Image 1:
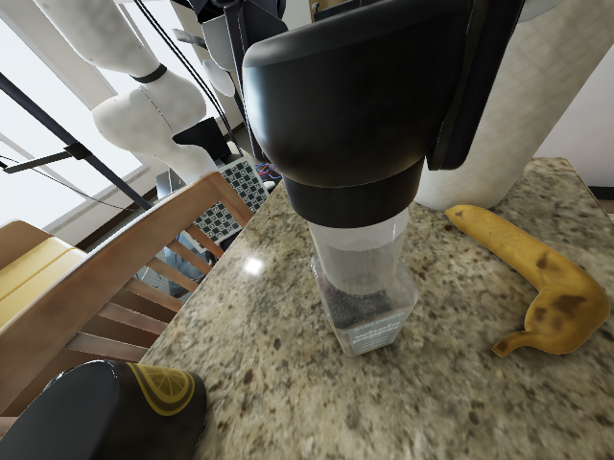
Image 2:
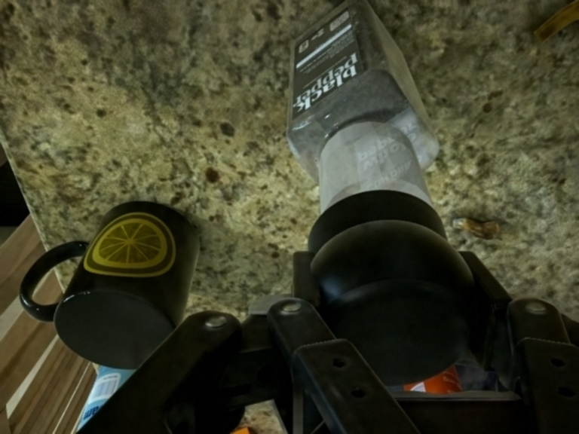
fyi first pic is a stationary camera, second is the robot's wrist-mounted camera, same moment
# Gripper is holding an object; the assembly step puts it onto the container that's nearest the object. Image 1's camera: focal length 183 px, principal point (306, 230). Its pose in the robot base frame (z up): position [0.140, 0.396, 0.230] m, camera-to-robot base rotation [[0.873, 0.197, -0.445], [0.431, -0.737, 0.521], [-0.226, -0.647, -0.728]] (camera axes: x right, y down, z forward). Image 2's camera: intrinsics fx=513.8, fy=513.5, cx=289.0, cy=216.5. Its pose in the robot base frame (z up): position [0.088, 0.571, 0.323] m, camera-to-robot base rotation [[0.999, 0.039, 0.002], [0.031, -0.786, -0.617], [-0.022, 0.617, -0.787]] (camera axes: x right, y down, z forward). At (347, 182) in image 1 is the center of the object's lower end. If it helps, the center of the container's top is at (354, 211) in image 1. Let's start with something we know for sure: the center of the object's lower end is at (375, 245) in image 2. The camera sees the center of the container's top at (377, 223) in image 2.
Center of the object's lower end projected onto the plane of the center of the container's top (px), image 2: (371, 221)
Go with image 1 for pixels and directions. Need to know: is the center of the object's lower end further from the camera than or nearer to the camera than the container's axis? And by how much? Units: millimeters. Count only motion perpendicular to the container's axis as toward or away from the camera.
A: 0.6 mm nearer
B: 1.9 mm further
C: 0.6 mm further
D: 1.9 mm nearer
B
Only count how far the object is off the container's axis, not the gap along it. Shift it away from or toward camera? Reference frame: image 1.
Toward
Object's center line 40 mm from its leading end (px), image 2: (393, 336)
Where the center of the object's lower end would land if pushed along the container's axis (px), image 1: (349, 208)
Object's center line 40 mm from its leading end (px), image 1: (340, 36)
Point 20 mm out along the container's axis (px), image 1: (352, 170)
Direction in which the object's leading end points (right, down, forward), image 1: [0.21, 0.65, 0.73]
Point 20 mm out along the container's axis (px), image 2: (384, 260)
